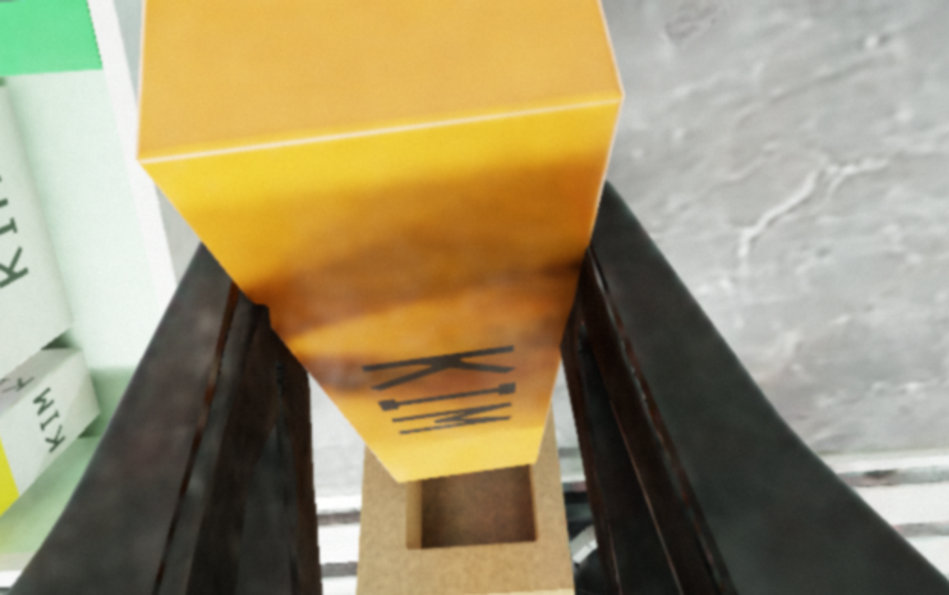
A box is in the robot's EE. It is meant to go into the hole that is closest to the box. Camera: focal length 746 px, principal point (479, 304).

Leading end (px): (450, 347)
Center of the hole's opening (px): (468, 437)
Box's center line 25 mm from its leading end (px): (442, 304)
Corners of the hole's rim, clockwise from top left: (409, 350), (520, 342), (539, 541), (405, 550)
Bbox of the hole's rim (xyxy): [405, 342, 539, 550]
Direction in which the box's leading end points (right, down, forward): [0.03, 0.38, 0.92]

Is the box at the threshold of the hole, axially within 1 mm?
No
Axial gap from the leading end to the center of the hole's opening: 38.6 mm
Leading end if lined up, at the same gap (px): (454, 352)
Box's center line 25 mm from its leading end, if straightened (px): (438, 273)
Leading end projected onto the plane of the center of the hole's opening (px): (465, 432)

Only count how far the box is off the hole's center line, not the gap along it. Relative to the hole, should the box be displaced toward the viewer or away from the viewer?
Toward the viewer

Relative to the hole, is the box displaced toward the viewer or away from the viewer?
Away from the viewer

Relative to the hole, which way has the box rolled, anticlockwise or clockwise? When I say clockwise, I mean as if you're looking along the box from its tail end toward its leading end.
Anticlockwise

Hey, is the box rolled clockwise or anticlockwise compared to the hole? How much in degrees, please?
Anticlockwise, 4°

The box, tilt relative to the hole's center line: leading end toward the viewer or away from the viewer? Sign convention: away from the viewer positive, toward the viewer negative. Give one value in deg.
16

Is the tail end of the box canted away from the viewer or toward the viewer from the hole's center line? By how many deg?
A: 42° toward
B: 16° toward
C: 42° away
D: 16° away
B
